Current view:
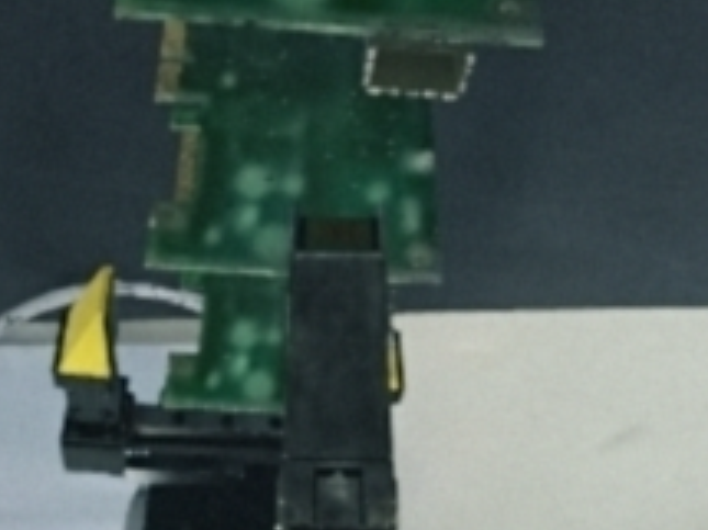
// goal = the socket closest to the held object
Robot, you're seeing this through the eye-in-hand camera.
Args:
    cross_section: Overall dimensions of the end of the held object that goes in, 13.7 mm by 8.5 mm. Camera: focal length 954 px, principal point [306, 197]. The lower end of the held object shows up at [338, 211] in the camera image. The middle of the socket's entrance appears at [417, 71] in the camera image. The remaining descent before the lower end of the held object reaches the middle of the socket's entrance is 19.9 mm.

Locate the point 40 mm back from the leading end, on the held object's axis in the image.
[338, 475]
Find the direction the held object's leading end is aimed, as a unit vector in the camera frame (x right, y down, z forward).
[0.02, -0.79, 0.61]
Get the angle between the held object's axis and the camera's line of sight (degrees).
53°
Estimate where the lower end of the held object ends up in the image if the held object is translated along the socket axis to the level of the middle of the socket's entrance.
[339, 106]
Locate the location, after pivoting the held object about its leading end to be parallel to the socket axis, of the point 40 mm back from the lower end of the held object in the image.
[336, 482]
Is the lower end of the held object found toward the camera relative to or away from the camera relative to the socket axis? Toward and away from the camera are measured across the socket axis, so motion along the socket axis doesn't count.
Away
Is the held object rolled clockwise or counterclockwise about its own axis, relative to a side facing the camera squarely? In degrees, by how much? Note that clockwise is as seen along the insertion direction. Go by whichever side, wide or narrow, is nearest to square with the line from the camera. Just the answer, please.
Counterclockwise, 1°
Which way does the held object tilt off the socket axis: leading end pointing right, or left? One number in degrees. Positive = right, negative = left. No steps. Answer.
-1
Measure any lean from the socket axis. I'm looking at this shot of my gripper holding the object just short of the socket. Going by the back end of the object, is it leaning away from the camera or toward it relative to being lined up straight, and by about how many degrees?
Toward the camera, 4°
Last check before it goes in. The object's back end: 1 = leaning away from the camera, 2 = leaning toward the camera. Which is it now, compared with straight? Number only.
2
